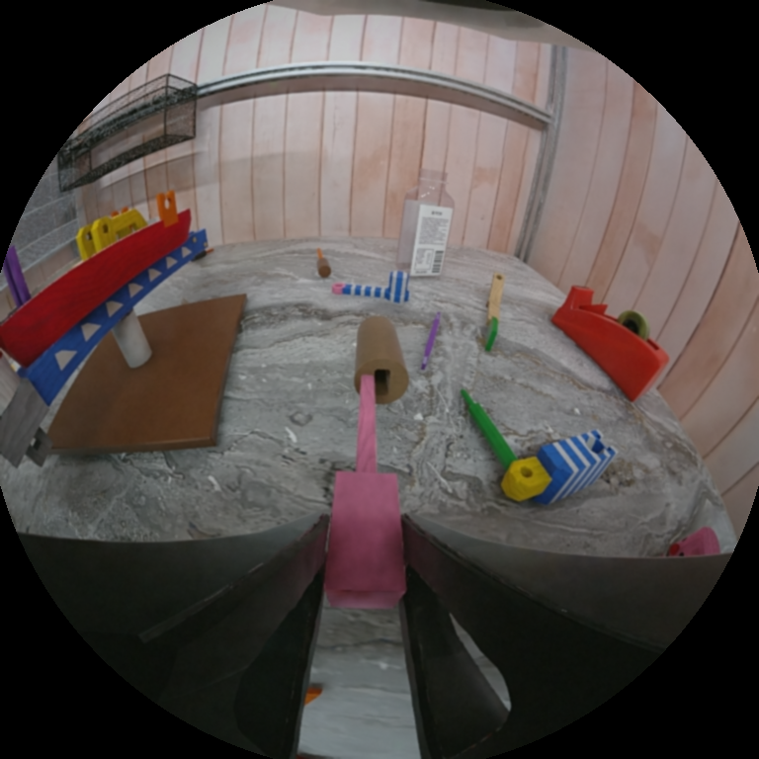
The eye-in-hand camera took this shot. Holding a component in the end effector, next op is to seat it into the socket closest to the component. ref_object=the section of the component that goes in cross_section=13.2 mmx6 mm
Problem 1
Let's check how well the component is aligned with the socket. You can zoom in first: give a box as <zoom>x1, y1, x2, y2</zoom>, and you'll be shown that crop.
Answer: <zoom>310, 350, 430, 470</zoom>
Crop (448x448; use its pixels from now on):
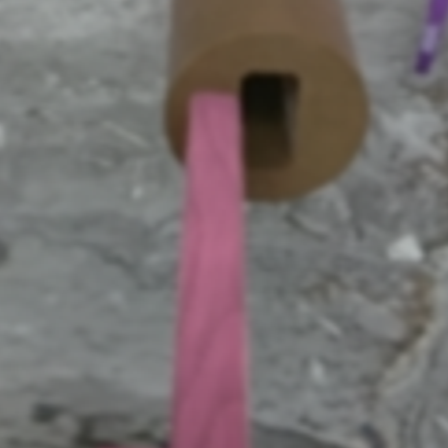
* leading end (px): [213, 124]
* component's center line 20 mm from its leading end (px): [210, 222]
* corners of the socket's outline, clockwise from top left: [241, 71], [301, 72], [292, 170], [236, 169]
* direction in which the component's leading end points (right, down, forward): [-0.02, -0.51, 0.86]
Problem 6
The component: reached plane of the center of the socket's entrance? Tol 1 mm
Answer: yes
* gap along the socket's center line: 0.3 mm
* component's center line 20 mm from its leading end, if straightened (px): [215, 224]
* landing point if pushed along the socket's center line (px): [213, 123]
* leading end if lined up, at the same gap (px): [267, 123]
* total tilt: 2°
